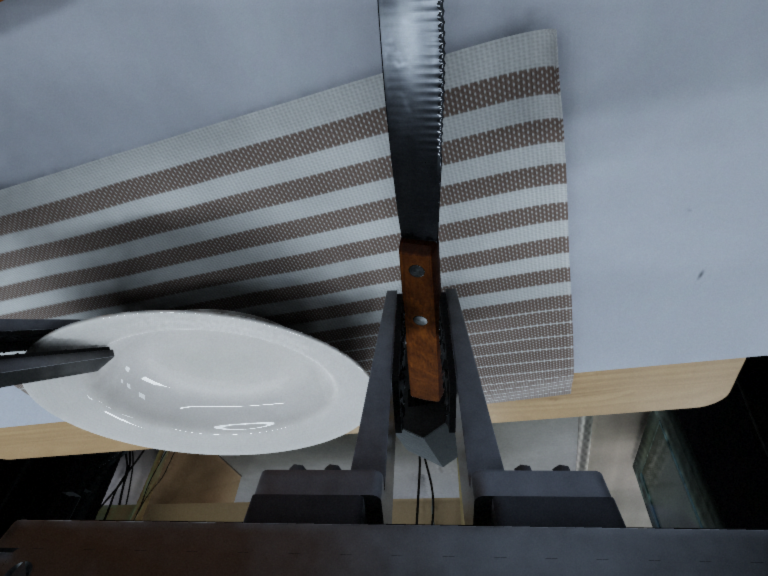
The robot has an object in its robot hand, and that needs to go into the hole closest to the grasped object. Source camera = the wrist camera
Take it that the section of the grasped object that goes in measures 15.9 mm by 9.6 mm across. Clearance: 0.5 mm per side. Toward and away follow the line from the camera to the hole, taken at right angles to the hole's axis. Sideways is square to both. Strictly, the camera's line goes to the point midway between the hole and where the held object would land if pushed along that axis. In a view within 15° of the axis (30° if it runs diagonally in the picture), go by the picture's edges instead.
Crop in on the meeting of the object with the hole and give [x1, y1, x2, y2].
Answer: [360, 310, 480, 430]
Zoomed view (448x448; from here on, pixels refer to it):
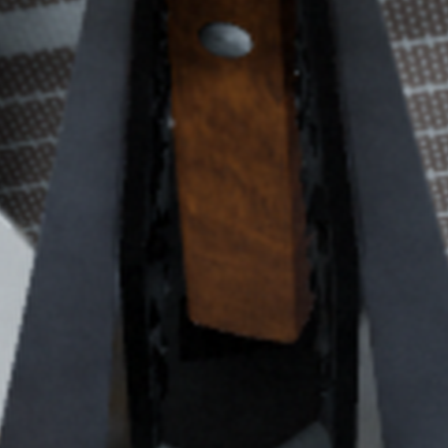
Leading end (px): [254, 308]
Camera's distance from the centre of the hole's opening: 23.8 cm
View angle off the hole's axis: 36°
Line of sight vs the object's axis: 32°
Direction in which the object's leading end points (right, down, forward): [0.10, 0.70, 0.71]
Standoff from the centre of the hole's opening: 0.50 cm
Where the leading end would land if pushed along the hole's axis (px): [265, 327]
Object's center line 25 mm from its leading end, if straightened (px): [193, 203]
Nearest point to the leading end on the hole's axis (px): [225, 300]
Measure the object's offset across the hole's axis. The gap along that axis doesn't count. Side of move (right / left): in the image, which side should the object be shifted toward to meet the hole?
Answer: Left
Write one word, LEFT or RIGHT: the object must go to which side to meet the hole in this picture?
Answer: LEFT
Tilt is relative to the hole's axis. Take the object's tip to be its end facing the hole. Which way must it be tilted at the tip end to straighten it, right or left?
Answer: right
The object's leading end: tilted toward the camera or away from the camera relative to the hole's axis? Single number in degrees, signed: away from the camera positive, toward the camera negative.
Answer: 7
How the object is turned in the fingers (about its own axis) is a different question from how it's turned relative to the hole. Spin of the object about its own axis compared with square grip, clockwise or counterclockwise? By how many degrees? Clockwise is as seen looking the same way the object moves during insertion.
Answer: Clockwise, 13°
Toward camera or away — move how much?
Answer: 3.4 mm away from the camera.
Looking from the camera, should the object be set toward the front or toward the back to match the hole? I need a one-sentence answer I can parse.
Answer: It should be set toward the back.
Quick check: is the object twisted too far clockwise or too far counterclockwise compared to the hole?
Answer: clockwise
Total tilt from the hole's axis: 16°
